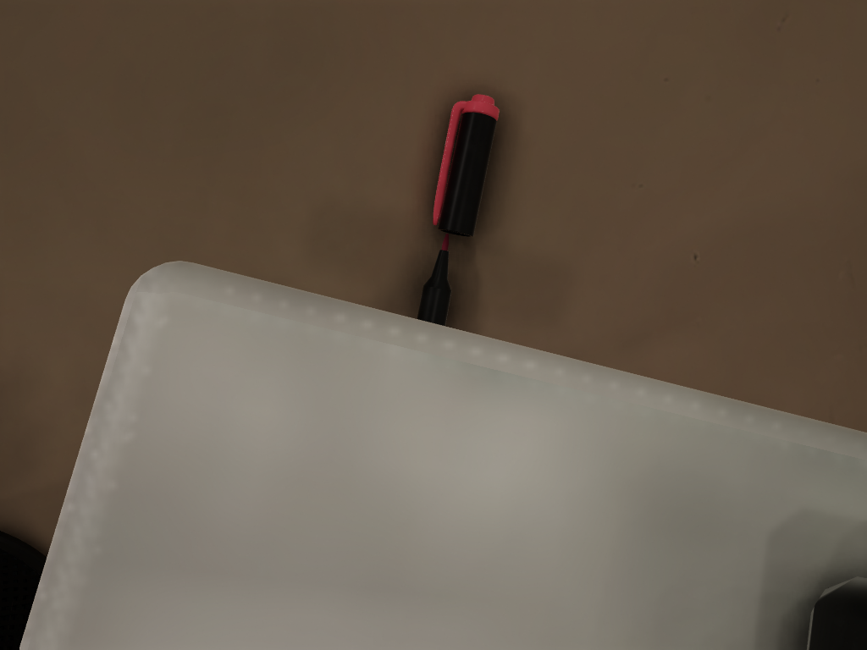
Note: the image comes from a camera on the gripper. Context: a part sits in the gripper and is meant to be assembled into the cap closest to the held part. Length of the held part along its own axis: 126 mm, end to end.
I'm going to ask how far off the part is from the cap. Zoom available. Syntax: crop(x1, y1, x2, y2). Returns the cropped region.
crop(400, 200, 530, 330)
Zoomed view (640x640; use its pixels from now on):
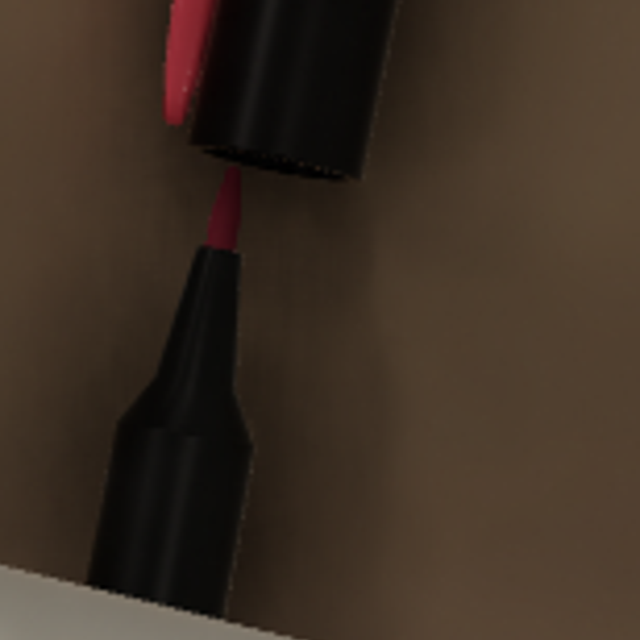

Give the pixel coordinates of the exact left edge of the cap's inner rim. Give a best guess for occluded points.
(201, 149)

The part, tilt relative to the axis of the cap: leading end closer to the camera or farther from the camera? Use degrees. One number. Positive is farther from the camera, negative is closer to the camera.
0

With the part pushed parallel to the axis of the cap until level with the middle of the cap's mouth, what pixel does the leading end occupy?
(237, 154)

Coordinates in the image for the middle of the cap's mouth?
(274, 165)

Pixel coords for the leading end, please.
(235, 165)

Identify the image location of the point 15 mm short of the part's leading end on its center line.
(188, 420)

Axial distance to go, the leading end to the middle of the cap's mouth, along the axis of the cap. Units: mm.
1 mm

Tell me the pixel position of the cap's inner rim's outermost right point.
(347, 180)

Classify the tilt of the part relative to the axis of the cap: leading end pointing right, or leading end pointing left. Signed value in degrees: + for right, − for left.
-1

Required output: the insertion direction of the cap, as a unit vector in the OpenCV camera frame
[0.20, -0.98, -0.06]

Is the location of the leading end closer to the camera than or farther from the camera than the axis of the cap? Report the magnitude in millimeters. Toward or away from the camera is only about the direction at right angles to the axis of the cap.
Unclear from this view: probably between 5 mm closer and 7 mm farther. I'd look again from closer, or from another side.
